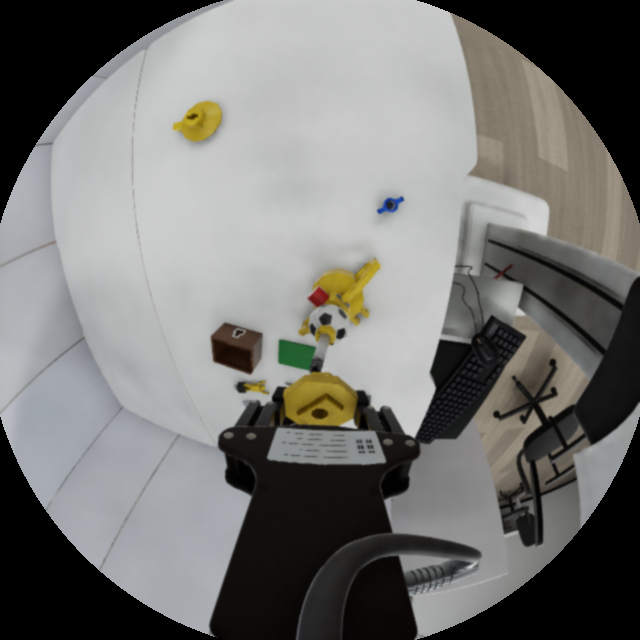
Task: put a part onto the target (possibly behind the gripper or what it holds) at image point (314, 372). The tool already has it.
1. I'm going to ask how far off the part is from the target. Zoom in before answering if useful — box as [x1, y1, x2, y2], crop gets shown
[270, 330, 370, 430]
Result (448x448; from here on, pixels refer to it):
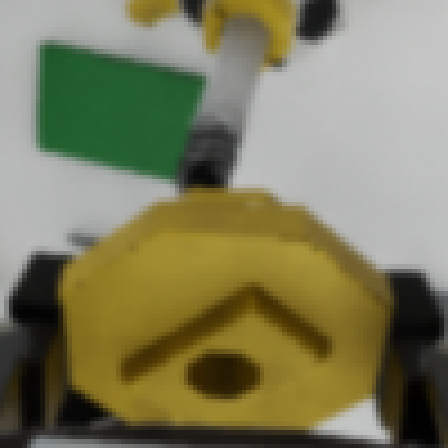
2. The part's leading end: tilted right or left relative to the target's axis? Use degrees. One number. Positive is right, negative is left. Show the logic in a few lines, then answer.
Leading end at (226, 251)
20 mm back along its center line: (223, 342)
If it were straight, that would be at (203, 341)
The difference has a component of 20.3 px right
At about 6.7 px/mm, that's 20.3 / 6.7 = 3.0 mm
Its back end leans asin(3.0 / 20) = 9° that way, so its leading end points left
Answer: -9
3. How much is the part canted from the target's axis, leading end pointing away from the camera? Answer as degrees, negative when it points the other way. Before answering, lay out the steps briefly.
Leading end at (226, 251)
20 mm back along its center line: (223, 342)
If it were straight, that would be at (203, 341)
The difference has a component of 3.3 px towards the camera
At about 4.22 px/mm, that's 3.3 / 4.22 = 0.8 mm
Its back end leans asin(0.8 / 20) = 2° that way, so its leading end points away from the camera
Answer: 2
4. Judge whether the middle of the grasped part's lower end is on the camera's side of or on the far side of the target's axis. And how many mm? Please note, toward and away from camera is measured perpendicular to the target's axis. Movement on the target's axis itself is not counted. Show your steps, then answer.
Leading end at (226, 251), target at (199, 190)
Gap along the axis ≈ 16.7 mm
Pushed straight on, it lands at (242, 187)
Its miss has a component of 14.5 px towards the camera
Scale that way ≈ 4.18 px/mm
Offset = 14.5 / 4.18 = 3.5 mm
Answer: Camera's side, 3.5 mm
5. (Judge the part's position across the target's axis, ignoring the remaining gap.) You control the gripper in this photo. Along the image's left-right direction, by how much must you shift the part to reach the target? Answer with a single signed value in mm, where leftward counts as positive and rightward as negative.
+7.3 mm
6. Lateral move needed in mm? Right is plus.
-7.3 mm
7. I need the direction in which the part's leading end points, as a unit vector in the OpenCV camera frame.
[0.02, -0.46, 0.89]
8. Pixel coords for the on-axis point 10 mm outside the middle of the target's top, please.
(187, 227)
